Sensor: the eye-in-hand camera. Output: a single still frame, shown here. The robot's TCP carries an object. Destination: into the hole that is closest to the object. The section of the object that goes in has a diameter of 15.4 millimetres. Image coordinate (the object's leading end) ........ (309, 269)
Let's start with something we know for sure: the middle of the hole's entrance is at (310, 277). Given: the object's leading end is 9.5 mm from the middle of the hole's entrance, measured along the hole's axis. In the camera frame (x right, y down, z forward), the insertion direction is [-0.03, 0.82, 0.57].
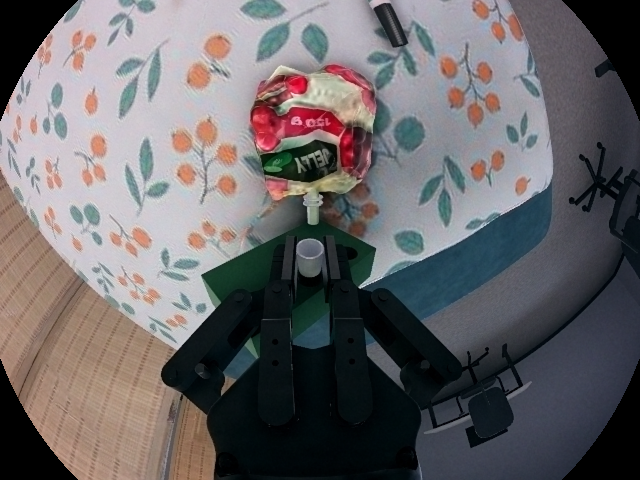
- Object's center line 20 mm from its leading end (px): (309, 248)
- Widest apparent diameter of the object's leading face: 22 px
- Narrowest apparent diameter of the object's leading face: 17 px
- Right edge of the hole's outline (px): (321, 277)
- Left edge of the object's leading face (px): (298, 269)
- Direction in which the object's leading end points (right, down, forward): [-0.03, 0.71, 0.70]
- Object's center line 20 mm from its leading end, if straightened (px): (310, 244)
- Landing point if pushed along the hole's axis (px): (309, 280)

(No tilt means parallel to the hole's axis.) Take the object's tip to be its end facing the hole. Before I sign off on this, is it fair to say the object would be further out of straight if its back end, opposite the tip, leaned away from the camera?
No

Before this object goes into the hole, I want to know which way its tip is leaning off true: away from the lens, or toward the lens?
Away from the lens

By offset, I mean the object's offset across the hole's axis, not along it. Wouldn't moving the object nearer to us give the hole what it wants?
No

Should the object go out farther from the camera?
Yes

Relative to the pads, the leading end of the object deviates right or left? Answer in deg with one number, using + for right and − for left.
+1
